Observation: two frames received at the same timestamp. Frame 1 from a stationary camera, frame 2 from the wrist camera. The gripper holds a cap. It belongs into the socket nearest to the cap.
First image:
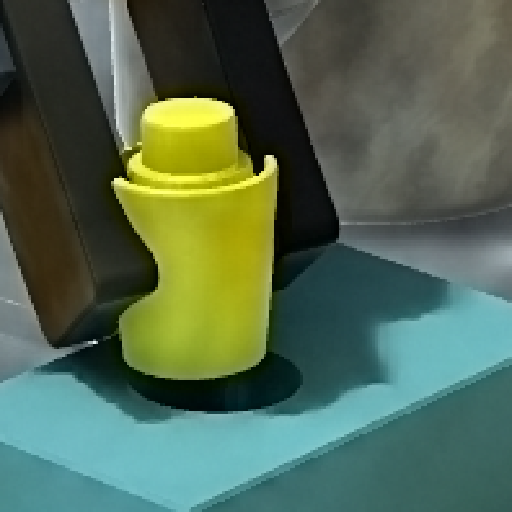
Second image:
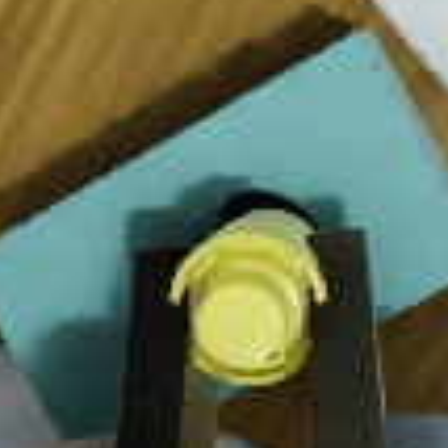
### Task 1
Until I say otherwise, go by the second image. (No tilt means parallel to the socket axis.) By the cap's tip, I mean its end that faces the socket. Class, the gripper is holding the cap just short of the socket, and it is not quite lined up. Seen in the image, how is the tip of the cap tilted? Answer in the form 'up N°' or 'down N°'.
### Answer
up 2°
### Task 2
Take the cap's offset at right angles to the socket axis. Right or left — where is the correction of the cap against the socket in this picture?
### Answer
Left
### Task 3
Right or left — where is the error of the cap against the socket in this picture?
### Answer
Right
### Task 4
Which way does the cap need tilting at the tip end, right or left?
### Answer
Right
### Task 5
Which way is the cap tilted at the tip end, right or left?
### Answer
Left
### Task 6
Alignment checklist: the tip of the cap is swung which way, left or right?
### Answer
left
